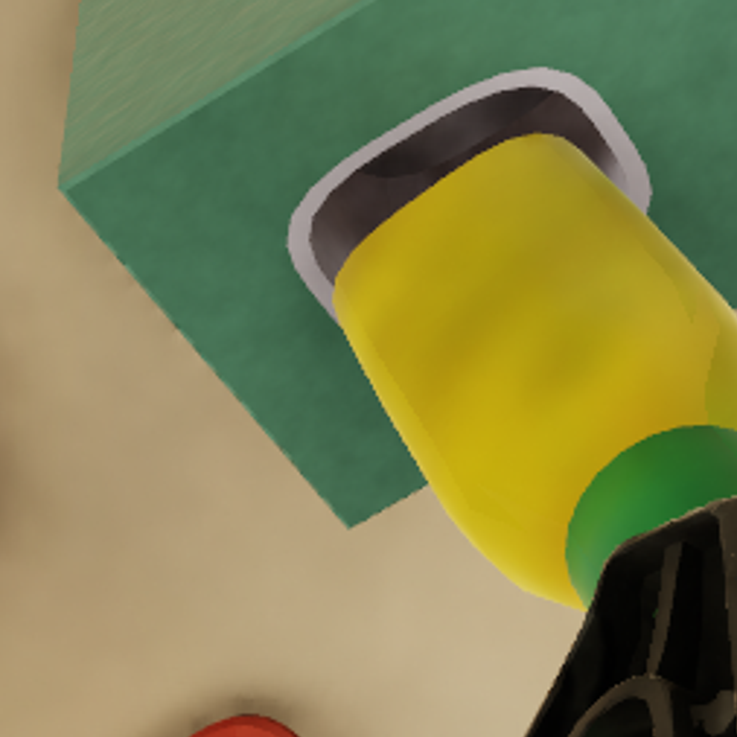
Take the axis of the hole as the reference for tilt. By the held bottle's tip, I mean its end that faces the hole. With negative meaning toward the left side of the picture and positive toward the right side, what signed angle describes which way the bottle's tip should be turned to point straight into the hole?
+11.1°

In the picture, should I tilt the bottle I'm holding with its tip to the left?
No

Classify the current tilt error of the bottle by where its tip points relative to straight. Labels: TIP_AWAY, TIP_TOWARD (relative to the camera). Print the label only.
TIP_AWAY

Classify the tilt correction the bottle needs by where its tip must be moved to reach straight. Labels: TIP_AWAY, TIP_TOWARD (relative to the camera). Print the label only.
TIP_TOWARD

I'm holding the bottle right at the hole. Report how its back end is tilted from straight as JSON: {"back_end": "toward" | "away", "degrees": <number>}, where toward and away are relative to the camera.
{"back_end": "toward", "degrees": 4.0}
